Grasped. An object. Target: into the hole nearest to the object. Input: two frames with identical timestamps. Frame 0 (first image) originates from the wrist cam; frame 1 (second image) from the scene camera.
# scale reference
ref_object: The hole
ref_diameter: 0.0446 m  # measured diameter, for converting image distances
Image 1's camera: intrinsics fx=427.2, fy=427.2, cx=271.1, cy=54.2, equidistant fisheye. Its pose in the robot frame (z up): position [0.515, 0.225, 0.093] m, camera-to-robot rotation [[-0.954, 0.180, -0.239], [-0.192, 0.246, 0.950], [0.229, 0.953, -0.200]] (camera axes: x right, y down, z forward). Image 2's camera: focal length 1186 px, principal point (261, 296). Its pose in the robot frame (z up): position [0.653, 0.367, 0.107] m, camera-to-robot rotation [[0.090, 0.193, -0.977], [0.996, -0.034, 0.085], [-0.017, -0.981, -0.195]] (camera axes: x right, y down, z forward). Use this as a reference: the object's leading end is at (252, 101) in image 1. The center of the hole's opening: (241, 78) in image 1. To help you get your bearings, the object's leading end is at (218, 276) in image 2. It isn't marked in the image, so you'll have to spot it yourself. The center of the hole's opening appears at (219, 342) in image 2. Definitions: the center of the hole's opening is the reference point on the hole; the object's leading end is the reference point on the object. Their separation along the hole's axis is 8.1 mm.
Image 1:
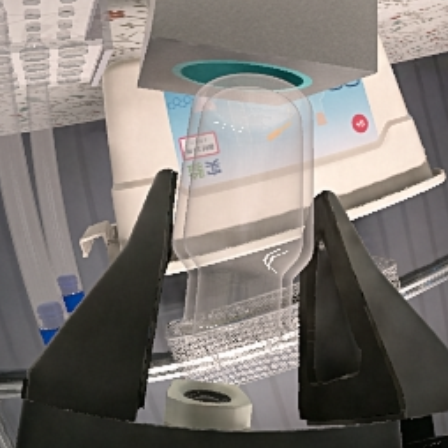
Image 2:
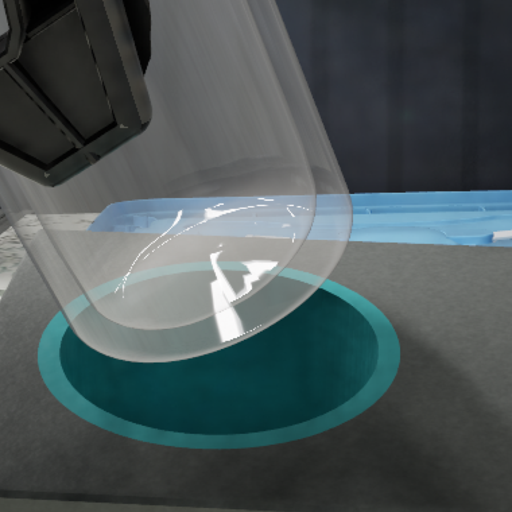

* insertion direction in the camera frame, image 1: [0.07, -0.96, 0.26]
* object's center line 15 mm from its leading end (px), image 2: (176, 188)
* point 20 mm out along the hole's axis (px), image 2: (218, 213)
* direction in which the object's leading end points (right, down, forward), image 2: [0.36, 0.78, 0.52]
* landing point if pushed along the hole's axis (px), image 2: (218, 326)
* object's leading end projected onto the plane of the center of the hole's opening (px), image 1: (254, 79)
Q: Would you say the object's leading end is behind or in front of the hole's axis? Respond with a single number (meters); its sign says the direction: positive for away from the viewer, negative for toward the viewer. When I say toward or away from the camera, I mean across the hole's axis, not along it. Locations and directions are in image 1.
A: 0.0007
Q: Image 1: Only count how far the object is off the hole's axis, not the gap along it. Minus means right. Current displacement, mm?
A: -4.7 mm
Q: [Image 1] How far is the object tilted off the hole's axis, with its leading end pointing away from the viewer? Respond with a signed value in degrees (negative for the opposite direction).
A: 22
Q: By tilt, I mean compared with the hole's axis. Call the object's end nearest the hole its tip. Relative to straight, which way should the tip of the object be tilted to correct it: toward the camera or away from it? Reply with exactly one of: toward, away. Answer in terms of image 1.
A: toward
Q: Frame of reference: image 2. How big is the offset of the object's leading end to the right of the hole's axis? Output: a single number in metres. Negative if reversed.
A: -0.0002
